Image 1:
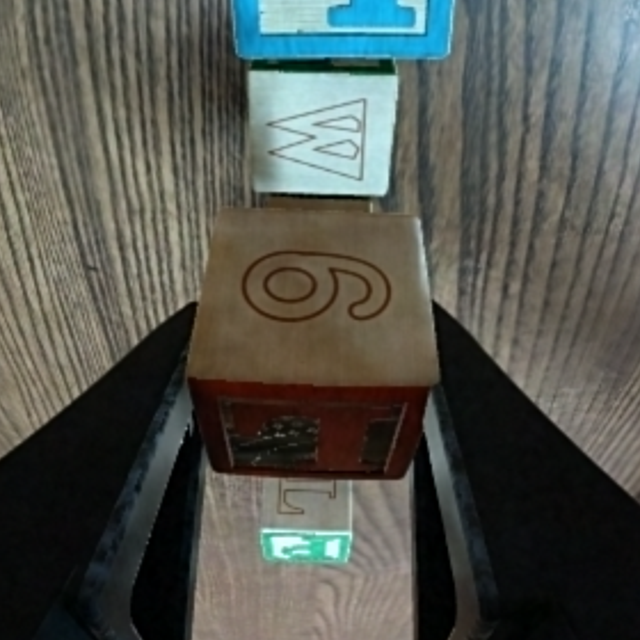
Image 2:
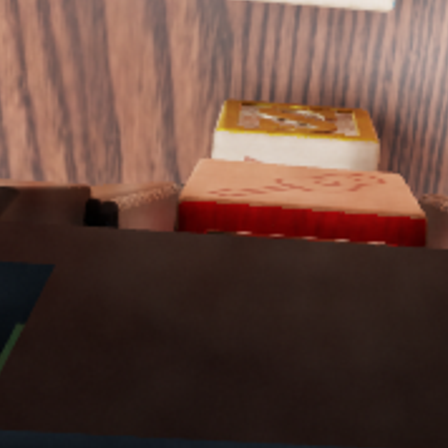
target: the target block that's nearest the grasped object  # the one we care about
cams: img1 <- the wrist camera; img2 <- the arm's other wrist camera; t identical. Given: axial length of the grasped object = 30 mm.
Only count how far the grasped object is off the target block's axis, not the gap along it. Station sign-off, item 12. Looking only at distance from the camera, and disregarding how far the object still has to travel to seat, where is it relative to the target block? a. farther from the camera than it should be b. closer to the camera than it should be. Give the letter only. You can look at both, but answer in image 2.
b

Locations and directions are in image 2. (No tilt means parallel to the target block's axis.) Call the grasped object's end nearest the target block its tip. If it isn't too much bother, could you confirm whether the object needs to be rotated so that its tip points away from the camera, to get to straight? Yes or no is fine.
No
